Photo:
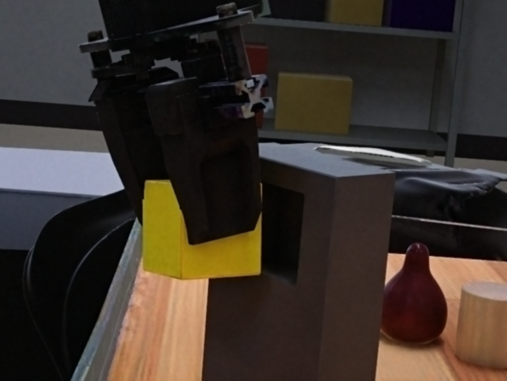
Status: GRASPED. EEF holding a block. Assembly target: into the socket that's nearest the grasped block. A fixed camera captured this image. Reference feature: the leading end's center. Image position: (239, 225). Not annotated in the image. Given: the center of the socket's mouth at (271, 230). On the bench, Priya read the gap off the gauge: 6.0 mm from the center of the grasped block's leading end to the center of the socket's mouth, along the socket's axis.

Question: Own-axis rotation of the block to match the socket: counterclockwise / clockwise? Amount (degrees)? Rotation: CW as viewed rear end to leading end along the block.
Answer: clockwise, 8.5 degrees
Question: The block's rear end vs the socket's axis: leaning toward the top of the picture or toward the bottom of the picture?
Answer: up
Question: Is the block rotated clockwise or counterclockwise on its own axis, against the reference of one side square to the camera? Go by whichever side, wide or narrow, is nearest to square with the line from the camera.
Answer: clockwise
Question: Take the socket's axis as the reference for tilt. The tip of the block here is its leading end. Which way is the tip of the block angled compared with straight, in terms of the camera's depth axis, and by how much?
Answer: Toward the camera, 7.8°
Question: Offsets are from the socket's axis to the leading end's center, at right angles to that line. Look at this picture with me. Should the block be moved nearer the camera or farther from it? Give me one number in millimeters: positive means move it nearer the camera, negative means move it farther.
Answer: +8.6 mm
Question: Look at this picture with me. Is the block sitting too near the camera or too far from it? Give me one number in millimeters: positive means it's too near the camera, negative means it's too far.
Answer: -8.6 mm
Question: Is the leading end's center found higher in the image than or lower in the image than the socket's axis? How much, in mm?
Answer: higher, 2.9 mm
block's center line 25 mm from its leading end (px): (172, 228)
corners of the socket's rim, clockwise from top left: (247, 177), (304, 193), (296, 286), (240, 265)
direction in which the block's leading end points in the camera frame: [0.85, -0.02, 0.52]
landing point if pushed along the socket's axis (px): (253, 223)
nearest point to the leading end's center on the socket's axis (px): (257, 232)
